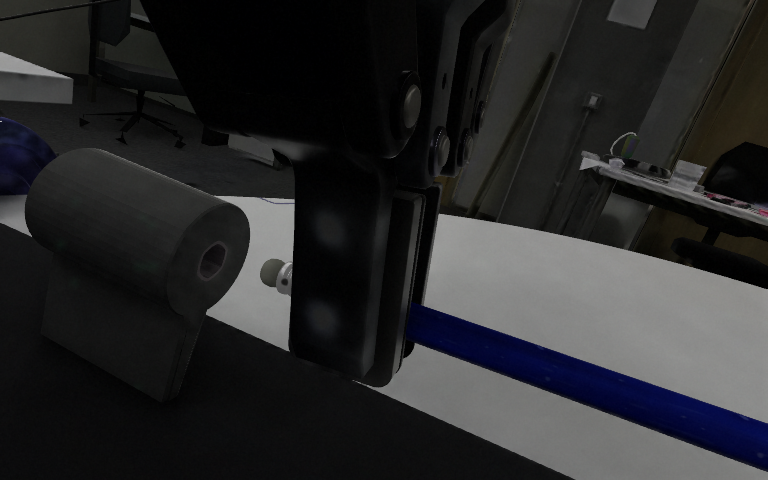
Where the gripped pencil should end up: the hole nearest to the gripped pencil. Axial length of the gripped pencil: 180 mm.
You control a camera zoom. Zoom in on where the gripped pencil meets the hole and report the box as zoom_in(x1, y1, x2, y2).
zoom_in(170, 190, 280, 300)
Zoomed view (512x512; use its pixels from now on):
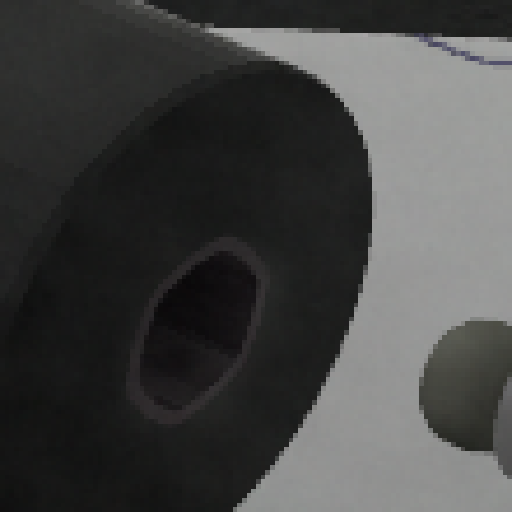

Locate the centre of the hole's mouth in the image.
(199, 330)

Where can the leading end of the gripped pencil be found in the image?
(433, 367)

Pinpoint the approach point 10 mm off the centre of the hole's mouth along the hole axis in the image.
(371, 409)

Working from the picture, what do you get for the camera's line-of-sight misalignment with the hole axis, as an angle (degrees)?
58 degrees

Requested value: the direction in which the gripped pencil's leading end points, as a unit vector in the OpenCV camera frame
[-0.92, -0.28, 0.28]

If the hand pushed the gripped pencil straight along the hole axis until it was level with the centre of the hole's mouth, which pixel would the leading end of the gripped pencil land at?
(212, 268)

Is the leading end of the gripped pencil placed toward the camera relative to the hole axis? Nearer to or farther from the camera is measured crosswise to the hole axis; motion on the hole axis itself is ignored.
Yes

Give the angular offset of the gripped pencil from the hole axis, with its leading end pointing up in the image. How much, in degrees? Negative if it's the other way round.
-4

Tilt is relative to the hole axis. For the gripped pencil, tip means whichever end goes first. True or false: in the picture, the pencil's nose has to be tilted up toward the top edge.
True
